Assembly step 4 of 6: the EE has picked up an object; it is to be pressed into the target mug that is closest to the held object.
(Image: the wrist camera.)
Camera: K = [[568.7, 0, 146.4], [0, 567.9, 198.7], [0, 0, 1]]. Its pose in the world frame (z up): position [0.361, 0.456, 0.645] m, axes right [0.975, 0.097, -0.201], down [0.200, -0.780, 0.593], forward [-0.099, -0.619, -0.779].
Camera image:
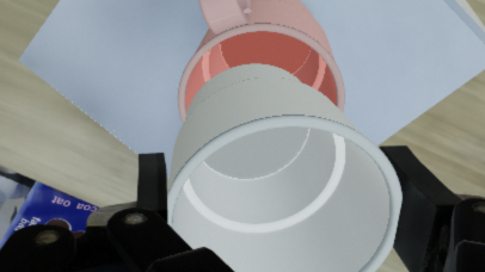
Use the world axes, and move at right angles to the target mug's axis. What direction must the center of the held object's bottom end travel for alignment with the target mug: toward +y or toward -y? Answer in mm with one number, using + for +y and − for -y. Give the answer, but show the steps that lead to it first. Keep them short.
Move to the right ≈ 2.5 mm, along [0.99, 0.11, 0.00]
Move further from the camera ≈ -0.8 mm, along [0.11, -0.99, 0.00]
y: 2.5 × 0.11 + -0.8 × -0.99 = 1.1 mm
Final answer: +1.1
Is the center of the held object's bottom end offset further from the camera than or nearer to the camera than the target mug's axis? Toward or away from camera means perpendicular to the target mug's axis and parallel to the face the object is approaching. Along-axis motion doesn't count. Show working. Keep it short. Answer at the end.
Leading end at (249, 125), target mug at (258, 105)
Gap along the axis ≈ 14.6 mm
Pushed straight in, it lands at (251, 106)
Its miss has a component of 2.0 px further from the camera
Scale that way ≈ 2.36 px/mm
Offset = 2.0 / 2.36 = 0.8 mm
Final answer: Further
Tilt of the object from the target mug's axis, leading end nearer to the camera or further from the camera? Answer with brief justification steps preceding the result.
Leading end at (249, 125)
50 mm back along its center line: (270, 196)
If it were straight, that would be at (238, 209)
The difference has a component of 14.4 px nearer to the camera
At about 2.75 px/mm, that's 14.4 / 2.75 = 5.2 mm
Its back end leans asin(5.2 / 50) = 6° that way, so its leading end points further from the camera
Final answer: Further
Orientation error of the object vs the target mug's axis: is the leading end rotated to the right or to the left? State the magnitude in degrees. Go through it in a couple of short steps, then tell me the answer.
Leading end at (249, 125)
50 mm back along its center line: (270, 196)
If it were straight, that would be at (238, 209)
The difference has a component of 30.2 px to the right
At about 3.51 px/mm, that's 30.2 / 3.51 = 8.6 mm
Its back end leans asin(8.6 / 50) = 10° that way, so its leading end points to the left
Final answer: Left, 10°
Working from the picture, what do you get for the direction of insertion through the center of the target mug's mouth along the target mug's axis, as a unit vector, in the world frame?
[0.00, 0.00, -1.00]
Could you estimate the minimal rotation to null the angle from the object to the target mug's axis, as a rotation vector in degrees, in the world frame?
[7, -9, 0]
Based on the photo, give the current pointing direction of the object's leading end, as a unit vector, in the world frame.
[-0.16, -0.12, -0.98]
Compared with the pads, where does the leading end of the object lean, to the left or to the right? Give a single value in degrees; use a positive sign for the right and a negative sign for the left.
+1
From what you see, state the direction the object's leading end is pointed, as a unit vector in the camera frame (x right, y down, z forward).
[0.03, -0.52, 0.86]
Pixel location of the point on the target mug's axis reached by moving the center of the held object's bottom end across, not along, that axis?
(256, 124)
